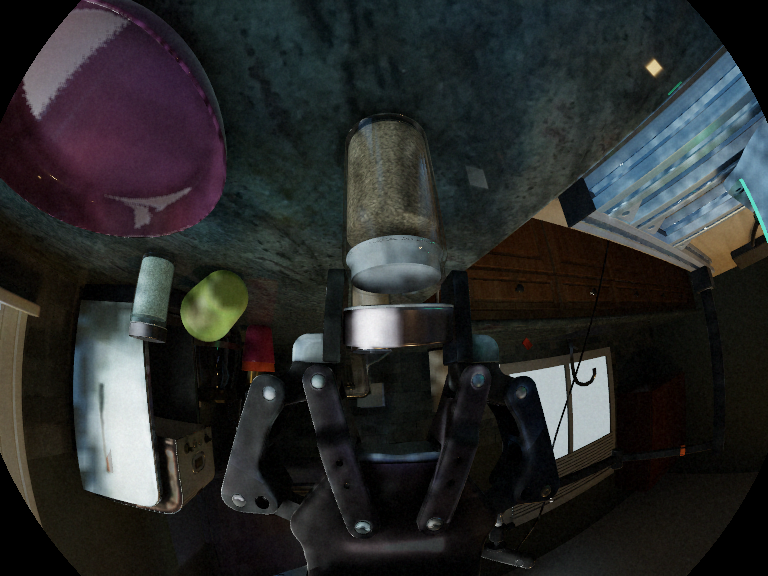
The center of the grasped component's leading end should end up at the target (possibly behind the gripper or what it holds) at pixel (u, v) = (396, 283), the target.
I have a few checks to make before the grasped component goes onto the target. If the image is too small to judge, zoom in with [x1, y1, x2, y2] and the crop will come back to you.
[280, 220, 450, 390]
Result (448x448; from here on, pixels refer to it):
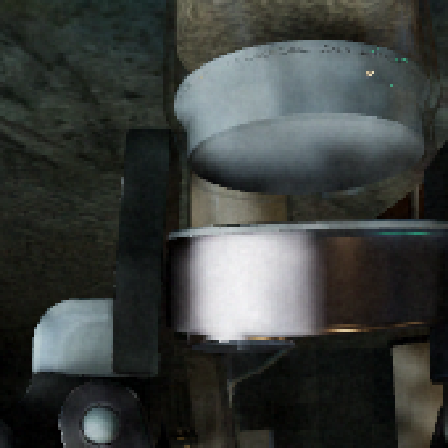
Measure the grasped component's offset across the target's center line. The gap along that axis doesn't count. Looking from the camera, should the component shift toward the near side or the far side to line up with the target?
Near side
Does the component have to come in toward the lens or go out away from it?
in
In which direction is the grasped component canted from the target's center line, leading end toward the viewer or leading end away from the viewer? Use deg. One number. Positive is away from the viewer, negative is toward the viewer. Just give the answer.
-11
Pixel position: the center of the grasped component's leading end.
[312, 229]
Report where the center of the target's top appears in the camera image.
[307, 166]
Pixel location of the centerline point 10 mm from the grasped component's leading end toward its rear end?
[313, 294]
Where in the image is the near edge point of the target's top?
[304, 116]
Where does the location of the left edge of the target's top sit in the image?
[177, 174]
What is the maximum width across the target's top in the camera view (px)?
260 px
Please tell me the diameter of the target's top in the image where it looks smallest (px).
86 px
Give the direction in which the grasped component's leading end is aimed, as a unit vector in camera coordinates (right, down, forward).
[-0.03, -0.99, 0.12]
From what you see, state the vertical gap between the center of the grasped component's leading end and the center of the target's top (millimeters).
9.3 mm
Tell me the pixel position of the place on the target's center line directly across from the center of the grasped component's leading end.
[311, 225]
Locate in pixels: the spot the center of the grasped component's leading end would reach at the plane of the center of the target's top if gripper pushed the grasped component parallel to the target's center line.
[308, 172]
